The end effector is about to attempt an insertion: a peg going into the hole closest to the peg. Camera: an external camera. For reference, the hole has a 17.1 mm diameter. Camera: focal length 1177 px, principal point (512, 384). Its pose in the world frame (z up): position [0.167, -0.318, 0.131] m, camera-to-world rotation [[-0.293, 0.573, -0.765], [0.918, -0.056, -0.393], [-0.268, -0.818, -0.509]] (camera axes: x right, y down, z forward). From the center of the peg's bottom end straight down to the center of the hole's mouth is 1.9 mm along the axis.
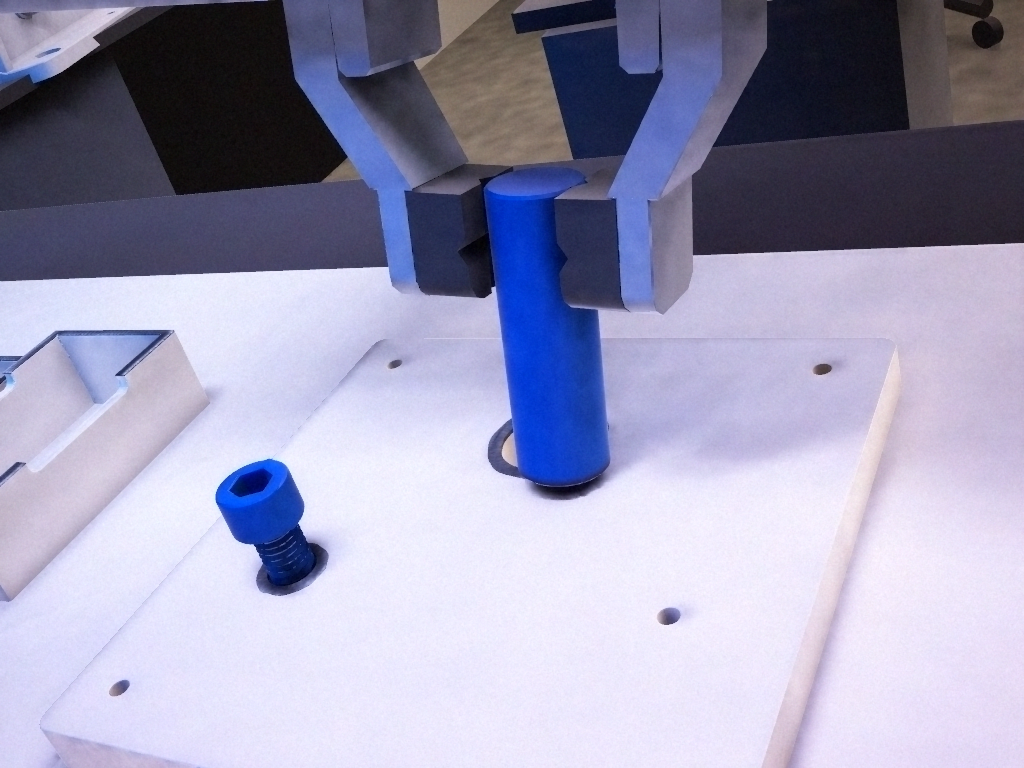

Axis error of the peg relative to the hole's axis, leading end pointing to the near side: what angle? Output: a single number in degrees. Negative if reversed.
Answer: 5
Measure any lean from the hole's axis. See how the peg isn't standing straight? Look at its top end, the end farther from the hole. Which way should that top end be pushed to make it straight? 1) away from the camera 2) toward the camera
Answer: 2
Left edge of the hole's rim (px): (500, 453)
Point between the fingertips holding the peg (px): (542, 299)
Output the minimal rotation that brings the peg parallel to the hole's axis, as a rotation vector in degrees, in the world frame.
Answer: [7, 9, 0]
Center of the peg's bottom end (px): (564, 464)
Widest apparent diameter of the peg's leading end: 93 px
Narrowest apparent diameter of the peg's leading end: 46 px
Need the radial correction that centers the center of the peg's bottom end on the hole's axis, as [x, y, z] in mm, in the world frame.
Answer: [-9.9, -6.5, 0.0]
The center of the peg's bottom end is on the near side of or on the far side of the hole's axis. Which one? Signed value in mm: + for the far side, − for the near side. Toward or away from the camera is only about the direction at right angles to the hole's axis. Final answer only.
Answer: -11.7
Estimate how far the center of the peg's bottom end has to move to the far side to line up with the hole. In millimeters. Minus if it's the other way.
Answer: 11.7
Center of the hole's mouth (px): (547, 438)
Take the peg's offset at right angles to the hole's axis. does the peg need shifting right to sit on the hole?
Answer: no
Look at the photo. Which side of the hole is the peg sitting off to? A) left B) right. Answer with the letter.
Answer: B
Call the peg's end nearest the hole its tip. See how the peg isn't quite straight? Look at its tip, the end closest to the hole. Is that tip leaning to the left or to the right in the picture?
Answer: Left
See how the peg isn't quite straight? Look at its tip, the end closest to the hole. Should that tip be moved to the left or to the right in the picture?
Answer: Right
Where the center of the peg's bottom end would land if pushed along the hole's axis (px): (566, 472)
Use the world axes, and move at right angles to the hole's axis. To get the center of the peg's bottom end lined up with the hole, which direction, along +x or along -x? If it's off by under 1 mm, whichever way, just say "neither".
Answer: -x
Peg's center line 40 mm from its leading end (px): (540, 239)
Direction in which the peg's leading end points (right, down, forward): [0.11, 0.90, 0.43]
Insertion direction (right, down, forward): [0.27, 0.82, 0.51]
